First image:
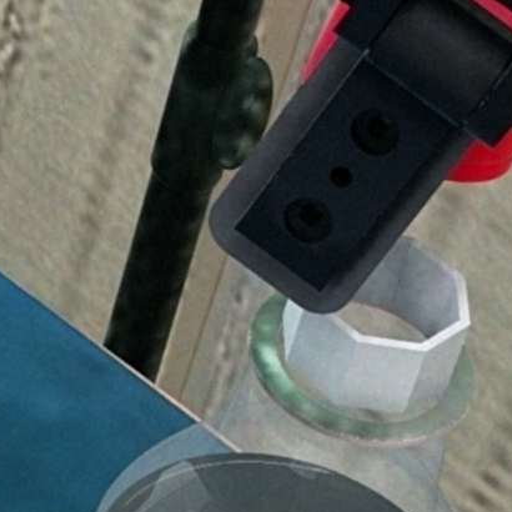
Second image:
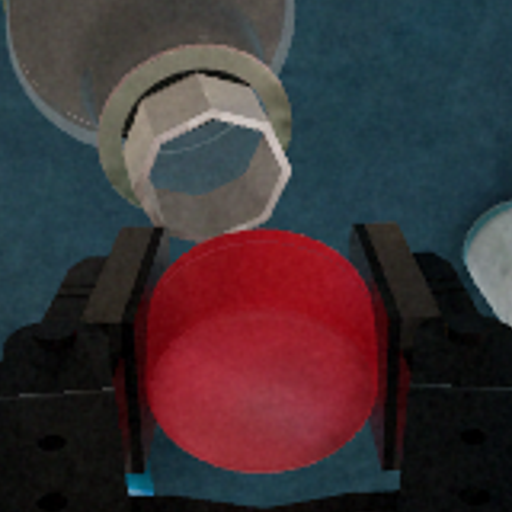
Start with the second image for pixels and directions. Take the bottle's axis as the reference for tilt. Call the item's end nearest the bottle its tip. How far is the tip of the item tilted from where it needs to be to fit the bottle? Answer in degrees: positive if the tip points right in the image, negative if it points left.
+12°

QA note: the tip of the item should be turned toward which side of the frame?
Left

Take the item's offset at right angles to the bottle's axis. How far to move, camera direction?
4.7 mm toward the camera.

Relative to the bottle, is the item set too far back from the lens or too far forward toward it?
Too far back from the lens, 4.7 mm.

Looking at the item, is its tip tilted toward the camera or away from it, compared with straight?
away

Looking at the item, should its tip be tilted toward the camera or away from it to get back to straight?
toward
